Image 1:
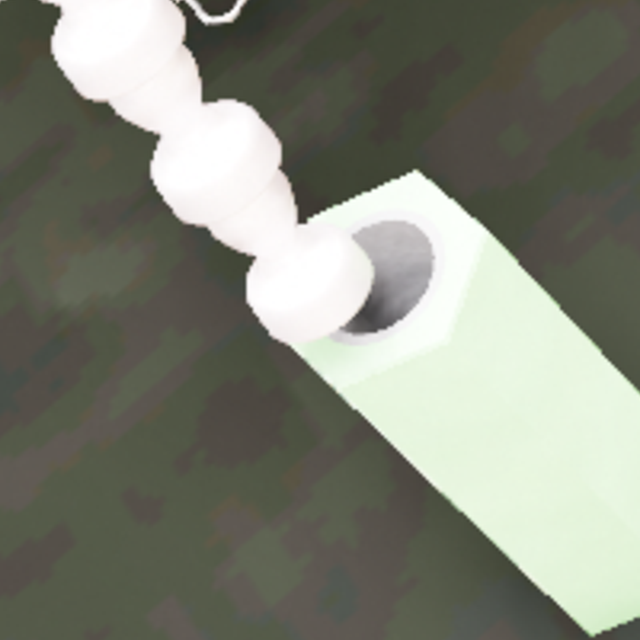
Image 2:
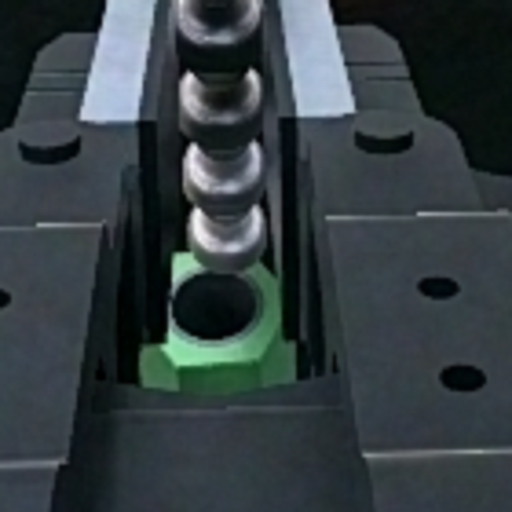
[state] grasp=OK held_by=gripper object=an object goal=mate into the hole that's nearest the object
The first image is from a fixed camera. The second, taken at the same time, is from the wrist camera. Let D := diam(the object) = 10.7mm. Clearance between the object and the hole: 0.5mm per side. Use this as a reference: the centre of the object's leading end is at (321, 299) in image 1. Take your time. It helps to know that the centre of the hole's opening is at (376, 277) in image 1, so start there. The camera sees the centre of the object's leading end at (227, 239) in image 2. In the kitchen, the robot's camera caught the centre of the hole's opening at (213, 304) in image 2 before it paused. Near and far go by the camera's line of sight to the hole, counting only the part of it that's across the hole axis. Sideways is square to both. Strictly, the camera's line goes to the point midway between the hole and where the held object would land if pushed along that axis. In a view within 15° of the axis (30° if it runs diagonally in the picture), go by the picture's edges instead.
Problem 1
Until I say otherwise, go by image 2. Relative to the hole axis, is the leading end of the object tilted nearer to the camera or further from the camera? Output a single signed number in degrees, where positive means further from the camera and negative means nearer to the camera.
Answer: 13
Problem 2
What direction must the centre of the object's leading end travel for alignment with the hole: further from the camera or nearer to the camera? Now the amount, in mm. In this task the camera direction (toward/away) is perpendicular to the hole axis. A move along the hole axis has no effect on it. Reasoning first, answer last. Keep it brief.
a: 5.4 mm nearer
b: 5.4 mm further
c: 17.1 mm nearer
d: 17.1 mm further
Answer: Image 2: leading end at (227, 239), hole at (213, 304)
Image 1: leading end at (321, 299), hole at (376, 277)
Let g be the gap along the axis, d the offset away from image 2's camera, and s the offset to the right in image 2
s ≈ 2.5 mm
In image 2 it looks 8.4 mm out along the axis: 0.62 g + 0.79 d - 0.01 s = 8.4
In image 1 it looks 2.0 mm out along the axis: 0.68 g - 0.65 d + 0.35 s = 2.0
Solving: g = 6.8 mm, d = 5.4 mm
=> a
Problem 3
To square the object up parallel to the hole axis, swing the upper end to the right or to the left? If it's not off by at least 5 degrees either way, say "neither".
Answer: neither
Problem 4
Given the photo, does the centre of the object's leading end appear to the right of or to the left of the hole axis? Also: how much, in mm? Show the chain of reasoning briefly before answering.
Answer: Leading end at (227, 239), hole at (213, 304)
Gap along the axis ≈ 6.8 mm
Pushed straight in, it lands at (229, 272)
Its miss has a component of 17.9 px to the right
Scale that way ≈ 7.28 px/mm
Offset = 17.9 / 7.28 = 2.5 mm
=> right, 2.5 mm
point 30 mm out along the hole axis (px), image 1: (207, 104)
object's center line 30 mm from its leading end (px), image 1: (142, 68)
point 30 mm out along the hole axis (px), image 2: (202, 150)
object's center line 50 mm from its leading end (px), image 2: (218, 22)
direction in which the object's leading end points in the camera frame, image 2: [0.01, 0.63, 0.78]
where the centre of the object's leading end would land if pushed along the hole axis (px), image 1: (358, 336)
